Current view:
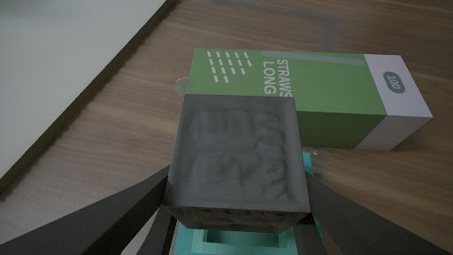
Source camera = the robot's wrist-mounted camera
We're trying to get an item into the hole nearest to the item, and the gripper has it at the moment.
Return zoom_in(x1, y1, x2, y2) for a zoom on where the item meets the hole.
zoom_in(140, 85, 310, 255)
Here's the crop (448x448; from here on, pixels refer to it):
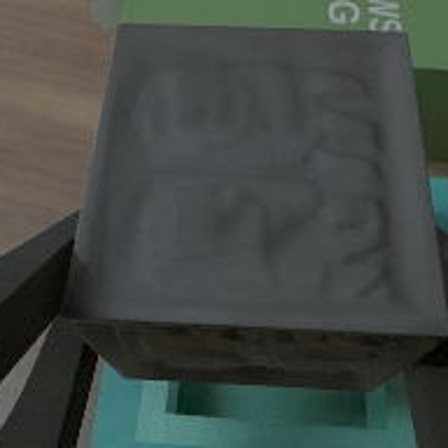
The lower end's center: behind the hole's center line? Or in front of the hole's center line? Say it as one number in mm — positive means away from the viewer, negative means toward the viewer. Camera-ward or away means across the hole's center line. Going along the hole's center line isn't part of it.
3
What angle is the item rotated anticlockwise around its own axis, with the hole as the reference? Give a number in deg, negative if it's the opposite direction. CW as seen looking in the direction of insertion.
1.2
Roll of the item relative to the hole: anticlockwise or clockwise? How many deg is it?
1.2° anticlockwise
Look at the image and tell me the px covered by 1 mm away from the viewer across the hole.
3.8
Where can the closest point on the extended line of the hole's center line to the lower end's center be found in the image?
[285, 279]
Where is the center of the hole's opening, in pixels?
[278, 308]
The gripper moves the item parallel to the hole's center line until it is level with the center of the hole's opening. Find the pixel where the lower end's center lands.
[248, 293]
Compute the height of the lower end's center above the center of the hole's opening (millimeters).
26
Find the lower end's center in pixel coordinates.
[250, 262]
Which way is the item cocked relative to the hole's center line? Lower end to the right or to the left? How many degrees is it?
0.1° left
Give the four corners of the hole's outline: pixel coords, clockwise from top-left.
[188, 209], [373, 220], [388, 430], [165, 413]
